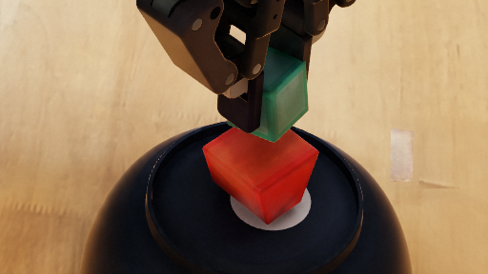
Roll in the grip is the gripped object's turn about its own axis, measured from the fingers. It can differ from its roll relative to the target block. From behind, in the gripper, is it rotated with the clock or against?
against
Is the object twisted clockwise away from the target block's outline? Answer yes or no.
No
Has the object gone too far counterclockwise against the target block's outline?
Yes
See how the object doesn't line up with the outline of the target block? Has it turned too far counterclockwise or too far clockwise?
counterclockwise
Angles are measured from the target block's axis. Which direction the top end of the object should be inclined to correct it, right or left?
It should be inclined to the right.
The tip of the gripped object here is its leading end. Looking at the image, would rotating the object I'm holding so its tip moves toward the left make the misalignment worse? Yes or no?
No
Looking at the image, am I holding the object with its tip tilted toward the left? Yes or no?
No
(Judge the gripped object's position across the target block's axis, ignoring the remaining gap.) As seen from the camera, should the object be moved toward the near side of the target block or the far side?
near
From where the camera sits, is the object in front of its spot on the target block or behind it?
behind
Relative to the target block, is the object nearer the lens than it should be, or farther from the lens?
Farther
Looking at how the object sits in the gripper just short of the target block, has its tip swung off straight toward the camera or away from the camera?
Its tip has swung 6° toward the camera.
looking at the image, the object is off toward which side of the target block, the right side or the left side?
the right side
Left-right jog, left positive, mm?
2 mm
